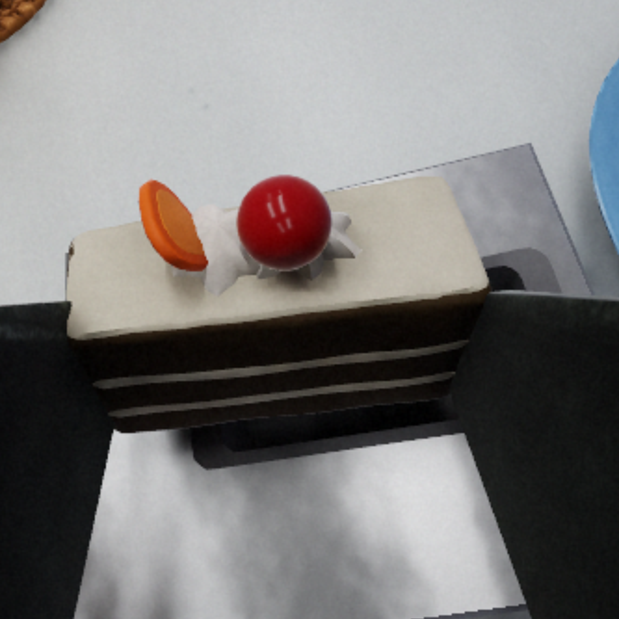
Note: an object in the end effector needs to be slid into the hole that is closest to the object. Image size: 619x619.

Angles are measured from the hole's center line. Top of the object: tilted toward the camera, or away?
Away
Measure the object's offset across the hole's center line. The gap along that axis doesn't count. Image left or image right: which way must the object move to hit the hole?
Image right
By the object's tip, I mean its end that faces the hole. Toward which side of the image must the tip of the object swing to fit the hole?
Right
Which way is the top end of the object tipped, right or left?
It's tipped right.
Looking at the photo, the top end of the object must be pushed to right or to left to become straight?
left
